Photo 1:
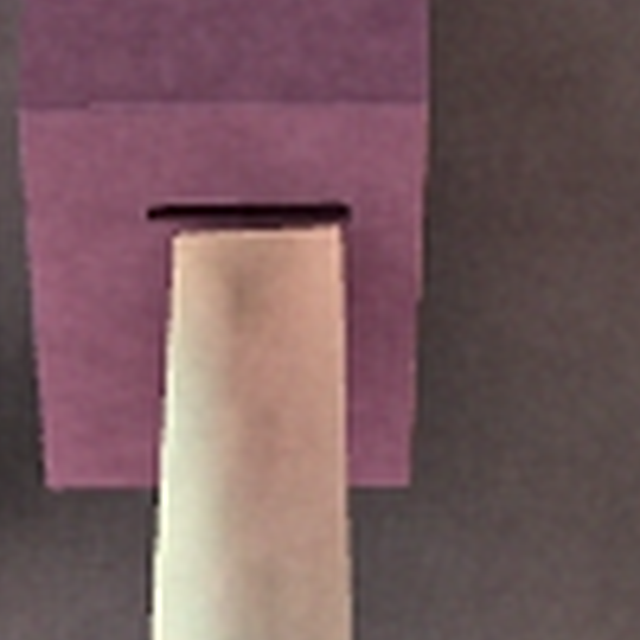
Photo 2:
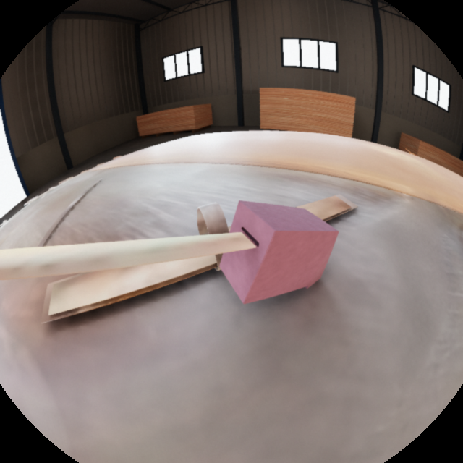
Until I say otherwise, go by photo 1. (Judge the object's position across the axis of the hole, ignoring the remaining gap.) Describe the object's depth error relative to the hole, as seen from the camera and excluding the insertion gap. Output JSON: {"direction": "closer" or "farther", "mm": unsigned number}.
{"direction": "farther", "mm": 1.5}

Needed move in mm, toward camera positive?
1.5 mm

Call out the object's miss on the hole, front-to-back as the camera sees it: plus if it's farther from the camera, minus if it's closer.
+1.5 mm

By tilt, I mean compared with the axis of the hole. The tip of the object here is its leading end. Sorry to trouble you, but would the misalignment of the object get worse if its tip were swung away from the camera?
No

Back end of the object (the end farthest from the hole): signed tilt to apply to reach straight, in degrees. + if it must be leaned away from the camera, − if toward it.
-5°

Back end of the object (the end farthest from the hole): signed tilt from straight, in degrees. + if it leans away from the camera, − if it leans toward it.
5°
